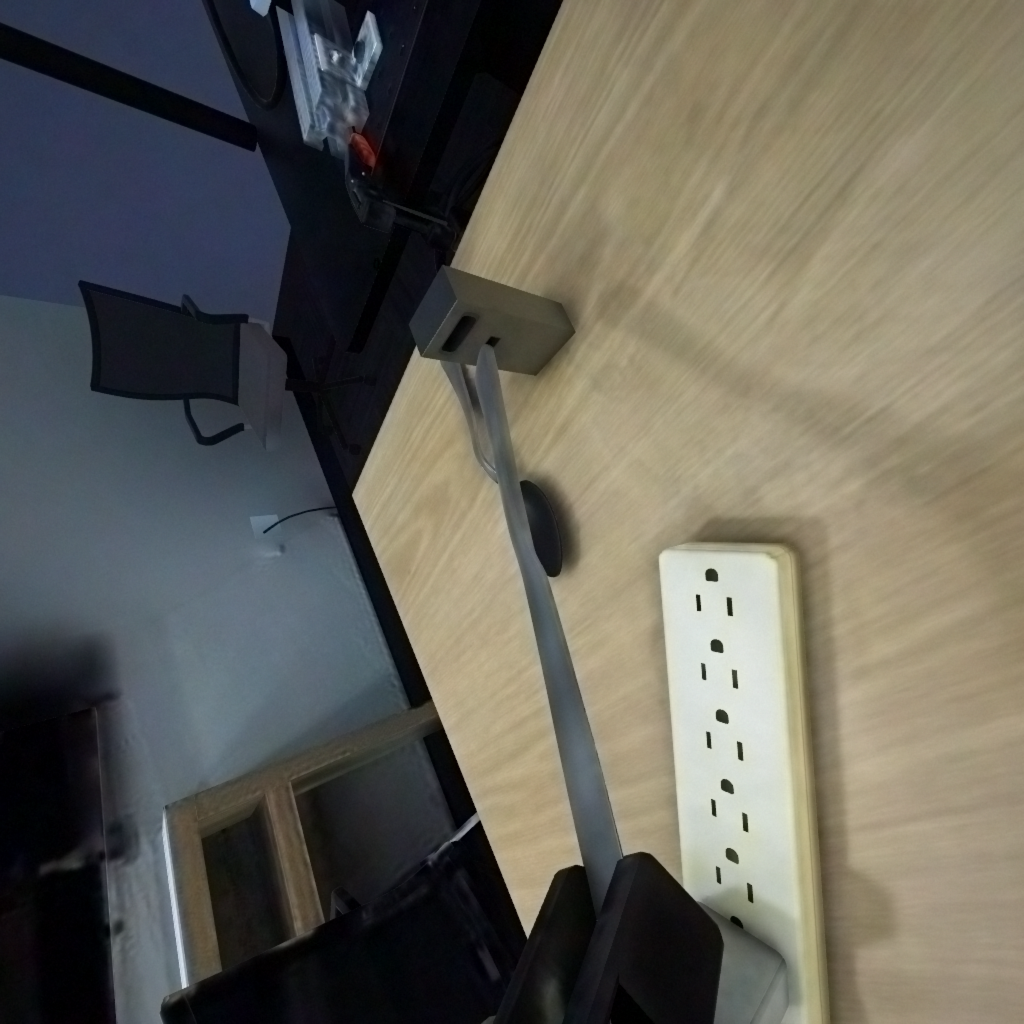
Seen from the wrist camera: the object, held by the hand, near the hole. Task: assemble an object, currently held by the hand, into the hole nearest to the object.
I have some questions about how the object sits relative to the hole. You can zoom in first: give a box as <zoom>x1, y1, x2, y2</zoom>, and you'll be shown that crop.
<zoom>390, 270, 640, 520</zoom>
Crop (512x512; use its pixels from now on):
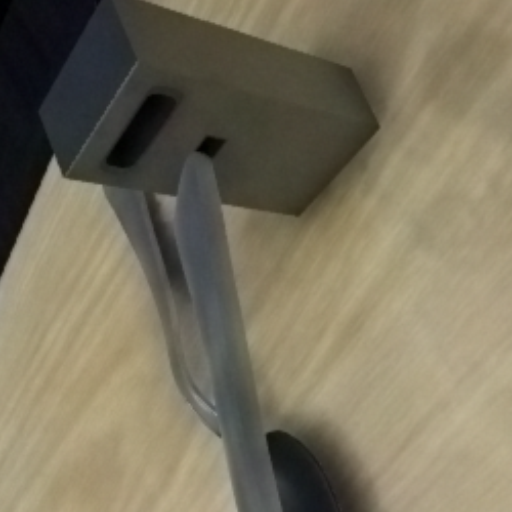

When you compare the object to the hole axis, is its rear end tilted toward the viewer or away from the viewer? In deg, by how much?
22 deg toward

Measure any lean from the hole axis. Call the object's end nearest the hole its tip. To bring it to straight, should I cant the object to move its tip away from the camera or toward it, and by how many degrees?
Tip toward the camera, 22°

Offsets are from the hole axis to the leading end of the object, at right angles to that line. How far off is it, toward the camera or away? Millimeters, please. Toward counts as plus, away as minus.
+1.5 mm

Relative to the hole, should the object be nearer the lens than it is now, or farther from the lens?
Farther

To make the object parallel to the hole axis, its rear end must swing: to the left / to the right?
Right

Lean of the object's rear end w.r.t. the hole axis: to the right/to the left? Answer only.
Left

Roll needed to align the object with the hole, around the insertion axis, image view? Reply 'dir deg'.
cw 16

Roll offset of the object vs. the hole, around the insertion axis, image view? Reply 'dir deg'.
ccw 16

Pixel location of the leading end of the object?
(187, 174)

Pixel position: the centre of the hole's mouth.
(140, 132)

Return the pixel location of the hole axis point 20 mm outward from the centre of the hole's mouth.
(168, 199)

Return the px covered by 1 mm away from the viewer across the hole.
2.8

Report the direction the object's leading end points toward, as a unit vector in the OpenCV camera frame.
[-0.16, -0.77, 0.62]

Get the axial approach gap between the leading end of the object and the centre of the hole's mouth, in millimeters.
17.0

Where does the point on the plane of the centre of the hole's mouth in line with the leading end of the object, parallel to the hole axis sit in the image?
(163, 117)

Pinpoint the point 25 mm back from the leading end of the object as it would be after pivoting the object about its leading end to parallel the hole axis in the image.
(225, 263)

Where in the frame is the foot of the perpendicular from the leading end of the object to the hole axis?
(164, 189)
